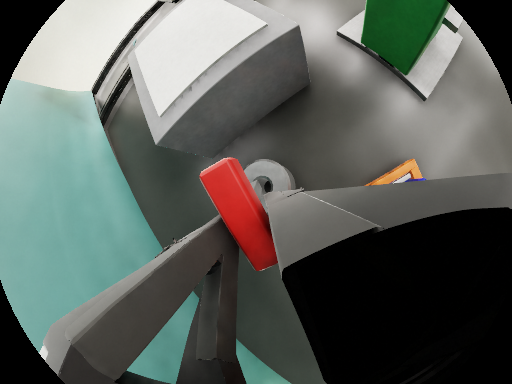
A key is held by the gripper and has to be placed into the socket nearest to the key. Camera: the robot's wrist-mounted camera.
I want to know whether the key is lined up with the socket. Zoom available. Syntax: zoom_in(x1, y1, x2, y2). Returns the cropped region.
zoom_in(210, 130, 310, 230)
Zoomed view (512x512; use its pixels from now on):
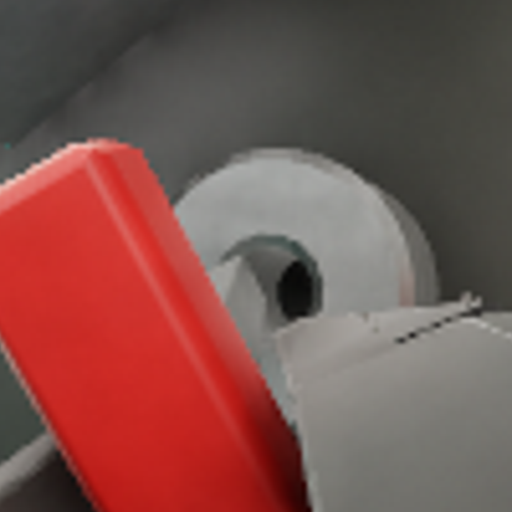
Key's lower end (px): (230, 290)
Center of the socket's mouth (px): (266, 291)
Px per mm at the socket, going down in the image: 6.7
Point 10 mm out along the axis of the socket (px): (244, 291)
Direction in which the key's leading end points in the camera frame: [0.05, -0.20, 0.98]
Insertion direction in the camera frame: [0.33, -0.02, 0.94]
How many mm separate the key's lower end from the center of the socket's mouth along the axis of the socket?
Can't tell exactly at this size: roughly 3 to 18 mm. A closer look would settle it.
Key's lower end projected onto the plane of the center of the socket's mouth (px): (244, 290)
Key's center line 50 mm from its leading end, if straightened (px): (57, 286)
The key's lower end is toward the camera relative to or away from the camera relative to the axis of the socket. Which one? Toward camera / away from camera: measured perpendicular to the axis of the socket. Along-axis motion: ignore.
Away
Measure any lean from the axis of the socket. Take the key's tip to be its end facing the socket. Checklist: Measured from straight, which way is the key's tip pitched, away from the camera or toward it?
The tip is pitched 17° away from the camera.
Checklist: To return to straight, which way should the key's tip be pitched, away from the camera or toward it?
The tip should be pitched 17° toward the camera.
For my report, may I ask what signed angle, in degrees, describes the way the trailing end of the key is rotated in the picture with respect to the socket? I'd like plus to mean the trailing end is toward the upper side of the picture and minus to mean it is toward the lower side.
-10°
